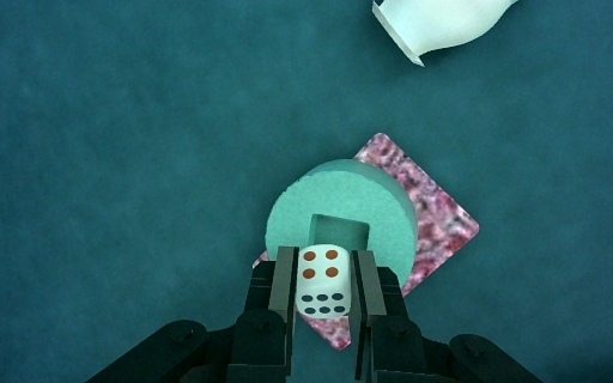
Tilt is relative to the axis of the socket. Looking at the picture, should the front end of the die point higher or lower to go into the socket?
lower
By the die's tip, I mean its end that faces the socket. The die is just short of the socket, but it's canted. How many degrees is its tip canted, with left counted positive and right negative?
+10°
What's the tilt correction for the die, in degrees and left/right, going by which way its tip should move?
10° right
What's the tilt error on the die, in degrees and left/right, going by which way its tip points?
10° left
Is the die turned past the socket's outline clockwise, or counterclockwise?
counterclockwise
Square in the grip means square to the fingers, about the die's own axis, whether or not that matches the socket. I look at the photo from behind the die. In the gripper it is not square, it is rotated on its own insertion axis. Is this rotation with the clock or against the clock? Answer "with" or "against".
against
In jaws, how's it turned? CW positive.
-10°
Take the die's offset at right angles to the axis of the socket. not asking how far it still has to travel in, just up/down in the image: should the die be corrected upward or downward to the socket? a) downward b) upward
a
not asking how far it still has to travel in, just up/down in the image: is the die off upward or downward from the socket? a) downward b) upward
b
